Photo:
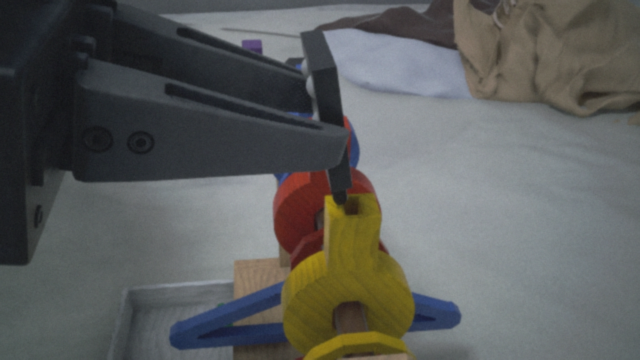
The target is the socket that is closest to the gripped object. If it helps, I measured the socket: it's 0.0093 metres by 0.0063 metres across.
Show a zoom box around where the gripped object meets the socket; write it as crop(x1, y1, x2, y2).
crop(280, 130, 380, 230)
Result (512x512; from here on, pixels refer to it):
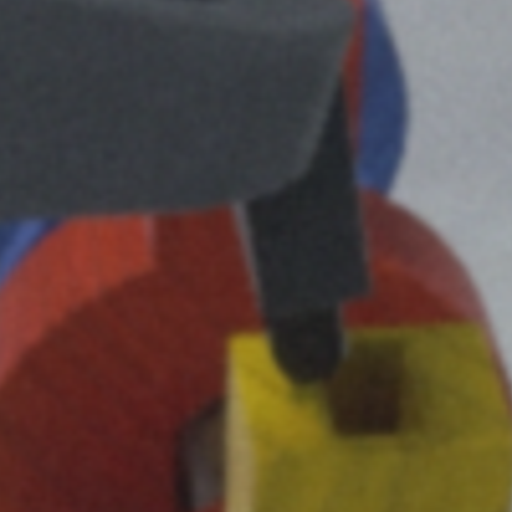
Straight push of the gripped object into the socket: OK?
Not yet. Tilt the gripped object's upper end 9° right and 2° farther from the camera, pivoting on its bottom. Shift the gripped object 5 mm right and 1 mm closer to the camera. Then guide it straight in.
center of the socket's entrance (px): [371, 385]
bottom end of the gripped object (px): [306, 358]
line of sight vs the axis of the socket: 54°
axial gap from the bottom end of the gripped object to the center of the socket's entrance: 1 mm
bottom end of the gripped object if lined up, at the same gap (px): [372, 371]
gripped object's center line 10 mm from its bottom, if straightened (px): [311, 237]
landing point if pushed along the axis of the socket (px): [306, 373]
